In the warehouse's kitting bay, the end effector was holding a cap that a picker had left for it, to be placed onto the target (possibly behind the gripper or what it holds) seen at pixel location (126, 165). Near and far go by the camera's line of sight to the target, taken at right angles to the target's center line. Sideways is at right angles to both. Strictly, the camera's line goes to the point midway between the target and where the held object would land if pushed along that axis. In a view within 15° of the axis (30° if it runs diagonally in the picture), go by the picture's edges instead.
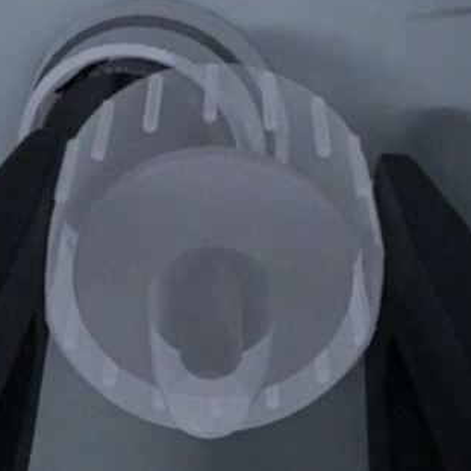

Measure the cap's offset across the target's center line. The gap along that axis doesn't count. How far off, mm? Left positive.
-9.5 mm
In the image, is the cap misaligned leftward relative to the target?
No
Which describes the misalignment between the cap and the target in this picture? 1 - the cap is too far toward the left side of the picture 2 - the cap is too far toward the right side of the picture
2
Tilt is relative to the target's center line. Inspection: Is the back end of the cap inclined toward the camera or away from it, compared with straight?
The back end is inclined 2° away from the camera.
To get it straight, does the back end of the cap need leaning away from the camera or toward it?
Toward the camera
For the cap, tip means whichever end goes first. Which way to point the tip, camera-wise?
Away from the camera.
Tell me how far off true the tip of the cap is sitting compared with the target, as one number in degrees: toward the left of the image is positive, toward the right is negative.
15°
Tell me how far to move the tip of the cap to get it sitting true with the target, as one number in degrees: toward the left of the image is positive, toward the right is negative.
-15°
